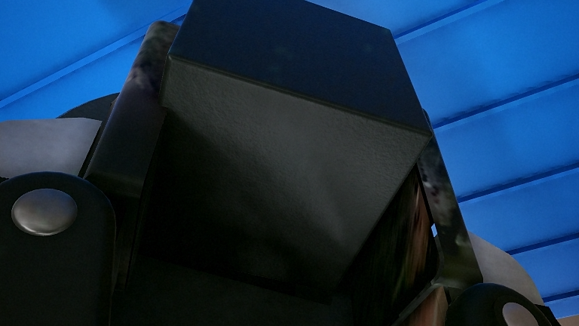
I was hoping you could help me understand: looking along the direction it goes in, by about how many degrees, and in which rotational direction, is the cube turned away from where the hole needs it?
3° counterclockwise
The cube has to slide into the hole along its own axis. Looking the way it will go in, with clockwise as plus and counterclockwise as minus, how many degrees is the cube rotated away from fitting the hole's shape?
-3°
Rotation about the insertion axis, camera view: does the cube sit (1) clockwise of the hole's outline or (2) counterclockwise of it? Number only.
2
